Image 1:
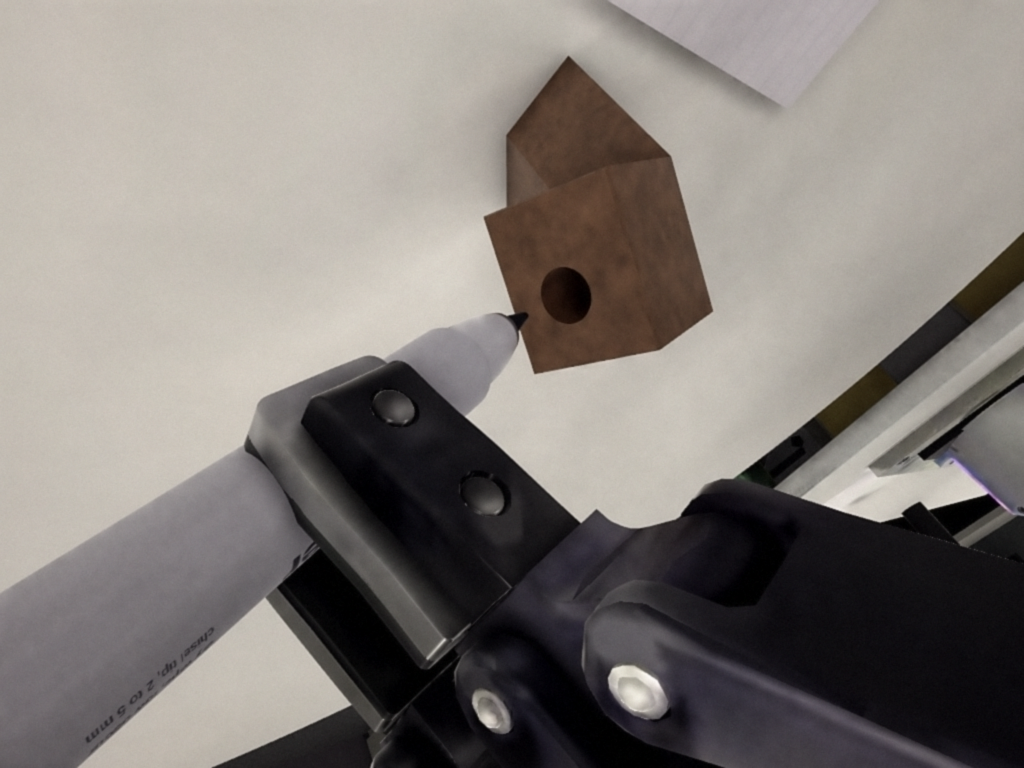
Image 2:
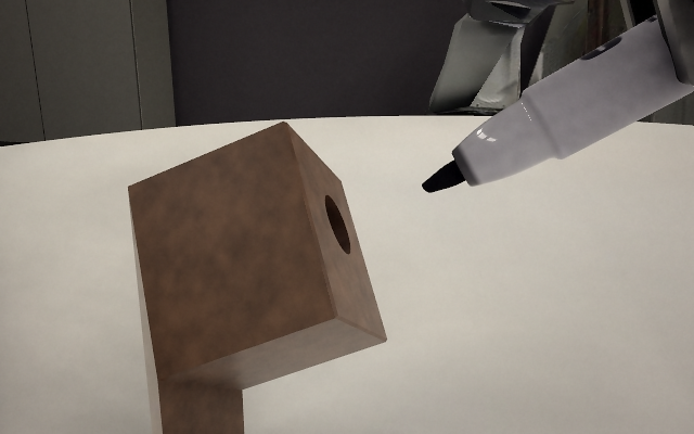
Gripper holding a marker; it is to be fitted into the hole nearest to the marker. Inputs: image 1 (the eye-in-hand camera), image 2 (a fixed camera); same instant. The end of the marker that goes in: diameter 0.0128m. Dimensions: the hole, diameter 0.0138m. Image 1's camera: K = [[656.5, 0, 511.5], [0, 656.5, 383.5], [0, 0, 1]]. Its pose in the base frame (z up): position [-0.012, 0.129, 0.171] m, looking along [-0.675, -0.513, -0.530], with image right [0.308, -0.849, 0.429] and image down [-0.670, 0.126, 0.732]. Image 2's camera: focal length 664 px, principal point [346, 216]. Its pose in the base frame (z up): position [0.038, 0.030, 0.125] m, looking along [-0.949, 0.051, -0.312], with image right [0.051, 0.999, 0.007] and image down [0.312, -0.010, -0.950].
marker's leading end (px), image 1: [520, 318]
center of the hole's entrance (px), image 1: [565, 295]
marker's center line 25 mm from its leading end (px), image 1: [459, 363]
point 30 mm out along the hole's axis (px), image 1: [492, 328]
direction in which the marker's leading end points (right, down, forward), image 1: [0.46, -0.42, 0.78]
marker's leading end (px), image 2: [424, 189]
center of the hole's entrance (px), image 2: [338, 224]
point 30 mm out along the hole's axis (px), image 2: [468, 175]
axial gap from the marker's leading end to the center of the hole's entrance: 20.3 mm
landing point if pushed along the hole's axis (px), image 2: [337, 222]
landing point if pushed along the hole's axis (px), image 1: [567, 297]
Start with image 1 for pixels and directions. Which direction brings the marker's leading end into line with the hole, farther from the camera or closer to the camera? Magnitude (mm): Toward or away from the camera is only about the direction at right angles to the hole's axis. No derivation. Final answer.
0.3 mm farther
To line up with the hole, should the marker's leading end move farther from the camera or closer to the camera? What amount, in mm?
0.3 mm farther
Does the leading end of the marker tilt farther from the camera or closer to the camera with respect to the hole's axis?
farther
